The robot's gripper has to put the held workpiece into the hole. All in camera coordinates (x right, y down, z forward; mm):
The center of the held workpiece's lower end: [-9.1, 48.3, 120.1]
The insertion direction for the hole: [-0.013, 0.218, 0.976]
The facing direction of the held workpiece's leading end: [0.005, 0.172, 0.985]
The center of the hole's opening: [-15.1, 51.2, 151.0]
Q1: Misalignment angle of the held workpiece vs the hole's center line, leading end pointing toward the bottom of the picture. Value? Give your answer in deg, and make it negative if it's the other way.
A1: -3
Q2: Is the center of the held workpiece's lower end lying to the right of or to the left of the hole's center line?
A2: Right
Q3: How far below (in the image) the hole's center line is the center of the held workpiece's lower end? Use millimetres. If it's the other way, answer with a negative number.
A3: 3.9
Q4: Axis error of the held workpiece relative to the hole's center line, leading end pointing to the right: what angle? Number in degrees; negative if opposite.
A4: 1
